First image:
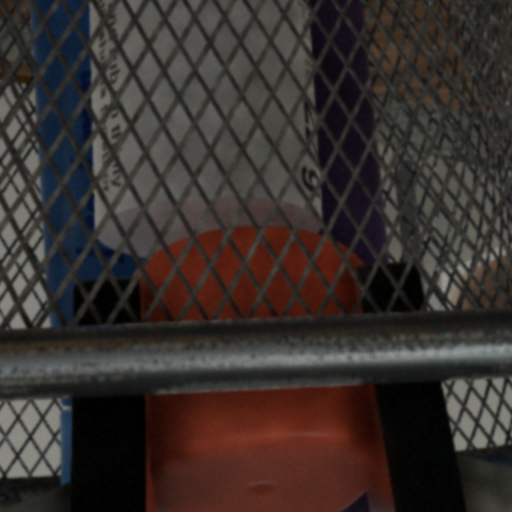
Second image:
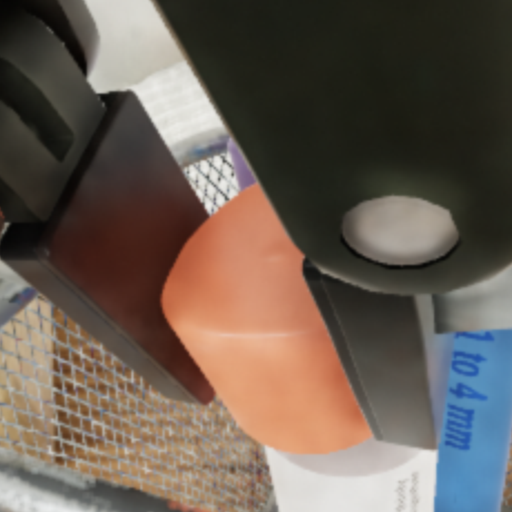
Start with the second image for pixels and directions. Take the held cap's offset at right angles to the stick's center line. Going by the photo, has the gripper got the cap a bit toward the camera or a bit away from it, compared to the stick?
A bit away from the camera, 1.3 mm.
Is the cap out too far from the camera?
Yes
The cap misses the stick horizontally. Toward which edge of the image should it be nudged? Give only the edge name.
right
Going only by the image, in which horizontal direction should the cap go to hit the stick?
Rightward
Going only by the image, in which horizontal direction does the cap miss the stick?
Leftward
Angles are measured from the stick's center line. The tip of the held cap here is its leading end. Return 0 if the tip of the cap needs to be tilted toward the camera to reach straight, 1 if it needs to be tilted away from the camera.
0
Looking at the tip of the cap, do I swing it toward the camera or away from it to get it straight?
Toward
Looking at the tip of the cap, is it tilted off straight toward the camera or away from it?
Away
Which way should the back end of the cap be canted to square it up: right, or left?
It should be canted right.
